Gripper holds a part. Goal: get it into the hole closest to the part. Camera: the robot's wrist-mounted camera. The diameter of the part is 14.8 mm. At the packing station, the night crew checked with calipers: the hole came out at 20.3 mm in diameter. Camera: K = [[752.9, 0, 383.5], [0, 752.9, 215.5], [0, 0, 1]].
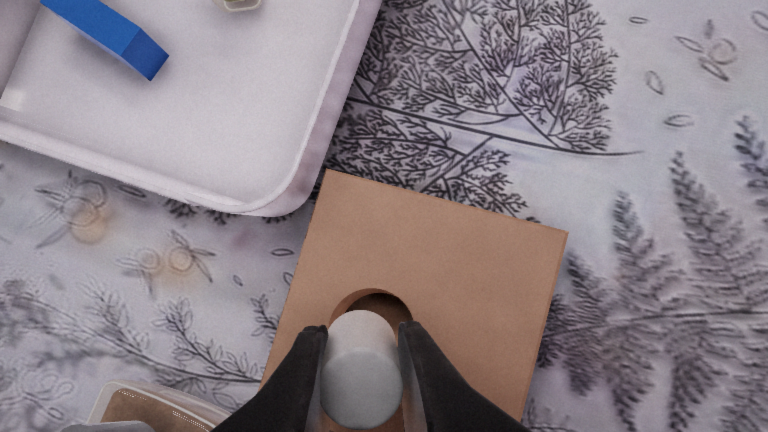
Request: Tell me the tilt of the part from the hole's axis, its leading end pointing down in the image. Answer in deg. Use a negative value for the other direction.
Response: -16
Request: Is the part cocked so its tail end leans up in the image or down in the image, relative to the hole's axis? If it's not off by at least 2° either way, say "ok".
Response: Down
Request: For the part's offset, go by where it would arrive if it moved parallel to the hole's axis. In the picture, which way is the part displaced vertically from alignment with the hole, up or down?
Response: Down
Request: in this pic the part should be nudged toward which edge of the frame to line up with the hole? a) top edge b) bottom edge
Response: a
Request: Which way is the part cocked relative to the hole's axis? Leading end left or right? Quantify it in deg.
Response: Left, 8°
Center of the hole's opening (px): (371, 332)
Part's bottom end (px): (360, 344)
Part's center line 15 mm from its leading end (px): (360, 366)
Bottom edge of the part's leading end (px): (360, 379)
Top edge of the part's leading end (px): (360, 309)
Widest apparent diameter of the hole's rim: 89 px
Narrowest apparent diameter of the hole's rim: 87 px
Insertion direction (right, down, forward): [0.12, 0.17, 0.98]
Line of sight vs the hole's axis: 8°
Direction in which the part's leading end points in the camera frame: [-0.03, -0.10, 0.99]
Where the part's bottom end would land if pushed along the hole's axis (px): (371, 345)
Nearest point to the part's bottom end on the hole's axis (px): (360, 330)
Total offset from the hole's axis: 2.9 mm
